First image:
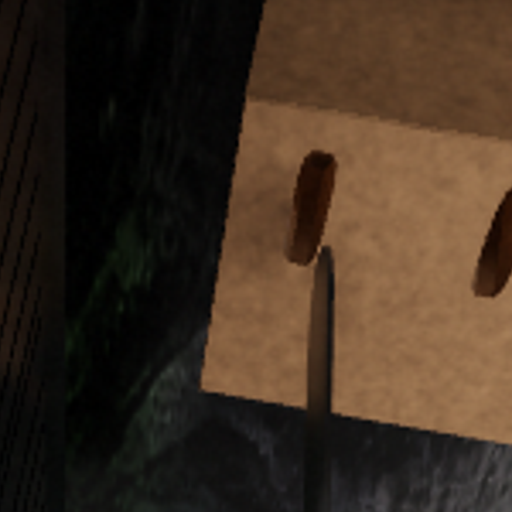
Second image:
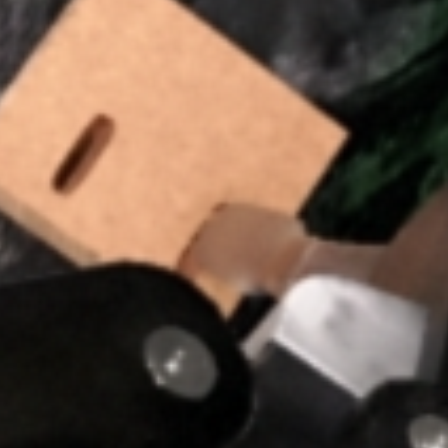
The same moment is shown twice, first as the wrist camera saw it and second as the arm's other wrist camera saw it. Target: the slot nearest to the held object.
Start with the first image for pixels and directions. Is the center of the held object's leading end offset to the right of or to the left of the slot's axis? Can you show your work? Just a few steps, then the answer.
Leading end at (321, 263), slot at (309, 210)
Gap along the axis ≈ 11.0 mm
Pushed straight in, it lands at (329, 219)
Its miss has a component of 21.2 px to the right
Scale that way ≈ 5.36 px/mm
Offset = 21.2 / 5.36 = 4.0 mm
=> Right
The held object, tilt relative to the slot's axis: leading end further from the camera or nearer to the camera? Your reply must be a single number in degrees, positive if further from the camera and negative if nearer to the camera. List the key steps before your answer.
If it were straight, the held object would be seen about 40° from end-on
It's seen about 31° from end-on
Its tail end leans 40 - 31 = 9° nearer to the camera, so its leading end points further from the camera
=> +9
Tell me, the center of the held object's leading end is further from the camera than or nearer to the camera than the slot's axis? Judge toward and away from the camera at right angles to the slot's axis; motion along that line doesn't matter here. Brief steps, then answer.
The first image: leading end at (321, 263), slot at (309, 210)
The second image: leading end at (207, 228), slot at (205, 242)
Let g be the gap along the axis, d the offset away from the first image's camera, and s the offset to the right in the first image
s ≈ 4.0 mm
In the first image it looks 7.6 mm out along the axis: 0.62 g + 0.79 d - 0.01 s = 7.6
In the second image it looks -3.2 mm across the axis (down is positive): -0.82 d - 0.57 s = -3.2
Solving: g = 10.9 mm, d = 1.1 mm
=> Further
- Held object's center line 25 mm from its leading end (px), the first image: (320, 349)
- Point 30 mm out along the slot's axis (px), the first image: (285, 335)
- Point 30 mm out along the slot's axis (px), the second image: (244, 240)
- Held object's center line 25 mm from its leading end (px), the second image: (221, 236)
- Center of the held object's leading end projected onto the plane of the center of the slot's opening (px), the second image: (194, 229)
